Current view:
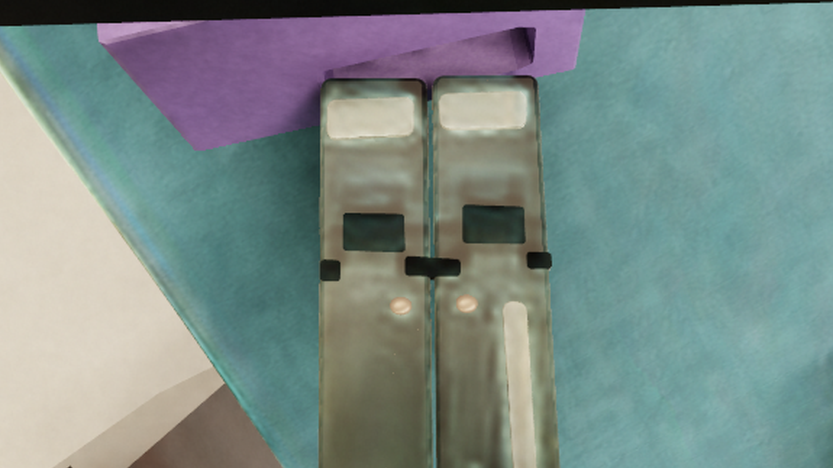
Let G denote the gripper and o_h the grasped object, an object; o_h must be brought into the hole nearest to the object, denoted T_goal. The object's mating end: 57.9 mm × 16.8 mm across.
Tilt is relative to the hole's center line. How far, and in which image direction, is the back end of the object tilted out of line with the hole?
9° to the left

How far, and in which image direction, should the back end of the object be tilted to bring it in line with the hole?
9° to the right

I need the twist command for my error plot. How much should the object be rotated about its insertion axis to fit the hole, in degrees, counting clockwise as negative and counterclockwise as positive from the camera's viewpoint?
5°

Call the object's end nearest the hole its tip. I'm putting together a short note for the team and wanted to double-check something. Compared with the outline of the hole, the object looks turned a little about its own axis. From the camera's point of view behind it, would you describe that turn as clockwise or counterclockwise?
Clockwise

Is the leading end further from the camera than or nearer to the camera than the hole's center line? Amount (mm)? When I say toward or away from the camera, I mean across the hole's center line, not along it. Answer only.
2.3 mm further

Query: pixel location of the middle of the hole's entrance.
(427, 69)

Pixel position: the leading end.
(429, 90)

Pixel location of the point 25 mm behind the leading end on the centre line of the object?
(430, 175)

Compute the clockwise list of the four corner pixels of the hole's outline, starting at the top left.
(314, 73), (536, 23), (533, 66), (331, 111)

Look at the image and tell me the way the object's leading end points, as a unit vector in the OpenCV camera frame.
[-0.01, -0.98, 0.17]

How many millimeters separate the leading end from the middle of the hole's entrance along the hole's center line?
4.6 mm

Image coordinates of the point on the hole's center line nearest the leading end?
(430, 84)

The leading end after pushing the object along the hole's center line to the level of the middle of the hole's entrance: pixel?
(426, 75)
